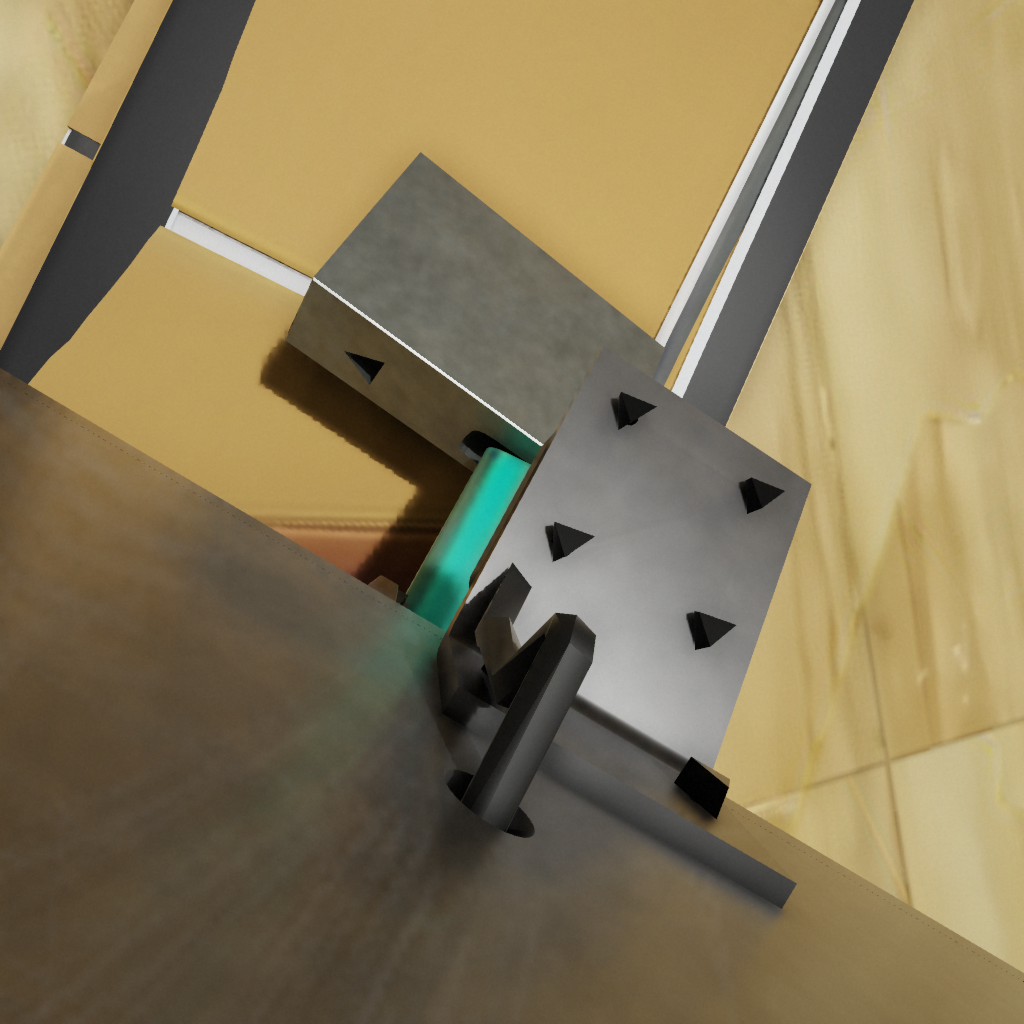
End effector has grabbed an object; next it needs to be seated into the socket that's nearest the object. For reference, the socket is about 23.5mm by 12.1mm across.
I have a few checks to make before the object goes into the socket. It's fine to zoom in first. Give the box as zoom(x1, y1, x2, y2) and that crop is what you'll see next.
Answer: zoom(370, 400, 670, 700)
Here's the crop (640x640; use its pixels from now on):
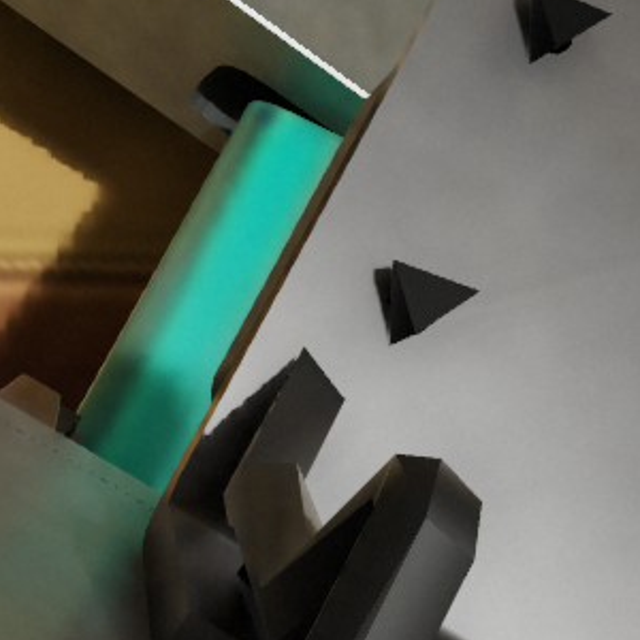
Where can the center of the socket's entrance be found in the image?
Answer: (286, 138)
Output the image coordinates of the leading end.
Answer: (334, 153)
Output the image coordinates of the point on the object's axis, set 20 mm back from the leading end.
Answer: (267, 287)
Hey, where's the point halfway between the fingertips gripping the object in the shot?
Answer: (120, 601)
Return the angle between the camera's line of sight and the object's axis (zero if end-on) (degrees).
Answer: 53
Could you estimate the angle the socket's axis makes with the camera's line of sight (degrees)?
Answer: 54
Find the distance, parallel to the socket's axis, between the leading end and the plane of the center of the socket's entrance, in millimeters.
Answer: 0.2 mm
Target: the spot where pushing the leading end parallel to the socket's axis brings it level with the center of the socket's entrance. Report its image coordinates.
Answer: (334, 153)
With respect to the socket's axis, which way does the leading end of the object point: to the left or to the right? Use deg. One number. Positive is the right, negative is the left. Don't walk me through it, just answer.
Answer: 1
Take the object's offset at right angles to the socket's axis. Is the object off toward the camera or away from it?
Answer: toward
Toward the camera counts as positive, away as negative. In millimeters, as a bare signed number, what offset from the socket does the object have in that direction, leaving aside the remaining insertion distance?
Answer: 1.7
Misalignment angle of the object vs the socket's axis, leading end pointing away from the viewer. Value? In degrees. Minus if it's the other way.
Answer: 1
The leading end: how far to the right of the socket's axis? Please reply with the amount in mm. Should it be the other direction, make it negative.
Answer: 5.7
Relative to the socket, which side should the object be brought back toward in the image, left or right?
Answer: Left
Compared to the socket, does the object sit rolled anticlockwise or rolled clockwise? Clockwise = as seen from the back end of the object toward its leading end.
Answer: Anticlockwise
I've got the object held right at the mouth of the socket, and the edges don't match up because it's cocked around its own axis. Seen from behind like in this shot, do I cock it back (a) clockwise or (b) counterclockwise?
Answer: a
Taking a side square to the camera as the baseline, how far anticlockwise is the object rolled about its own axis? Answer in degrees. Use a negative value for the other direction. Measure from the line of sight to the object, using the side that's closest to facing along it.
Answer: -1
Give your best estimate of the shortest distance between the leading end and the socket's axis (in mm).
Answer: 6.0
